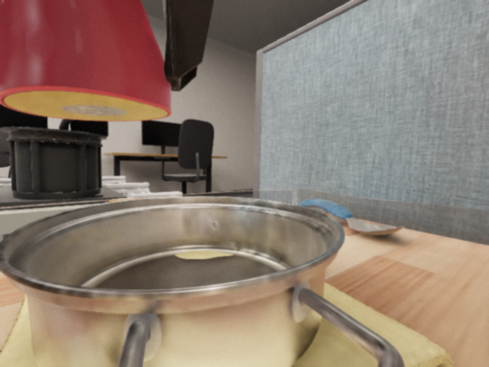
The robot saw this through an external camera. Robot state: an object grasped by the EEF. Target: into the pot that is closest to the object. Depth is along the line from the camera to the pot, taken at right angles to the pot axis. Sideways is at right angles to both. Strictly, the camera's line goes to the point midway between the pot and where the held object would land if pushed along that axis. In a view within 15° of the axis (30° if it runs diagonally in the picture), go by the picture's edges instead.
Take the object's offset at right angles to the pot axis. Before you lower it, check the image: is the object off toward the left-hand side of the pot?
Yes
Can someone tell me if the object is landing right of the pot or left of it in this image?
It's landing left of it.
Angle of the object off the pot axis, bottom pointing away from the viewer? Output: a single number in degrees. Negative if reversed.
0
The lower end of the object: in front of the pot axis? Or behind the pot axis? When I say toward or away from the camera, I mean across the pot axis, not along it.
in front
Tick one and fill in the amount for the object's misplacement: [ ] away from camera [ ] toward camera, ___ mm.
Toward camera, 5 mm
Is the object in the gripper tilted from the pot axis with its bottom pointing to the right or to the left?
right
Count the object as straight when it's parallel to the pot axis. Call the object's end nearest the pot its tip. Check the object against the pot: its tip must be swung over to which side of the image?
Left
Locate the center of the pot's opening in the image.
[196, 216]
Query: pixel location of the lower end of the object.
[95, 110]
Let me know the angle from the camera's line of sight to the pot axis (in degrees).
77°
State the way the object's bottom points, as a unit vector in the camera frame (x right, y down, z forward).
[0.03, 0.99, 0.11]
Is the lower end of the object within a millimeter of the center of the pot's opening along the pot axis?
no
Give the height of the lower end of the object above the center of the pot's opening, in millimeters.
34 mm
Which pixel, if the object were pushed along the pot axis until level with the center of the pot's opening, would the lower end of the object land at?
[99, 226]
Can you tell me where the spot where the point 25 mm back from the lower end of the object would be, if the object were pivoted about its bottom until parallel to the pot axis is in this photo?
[92, 17]
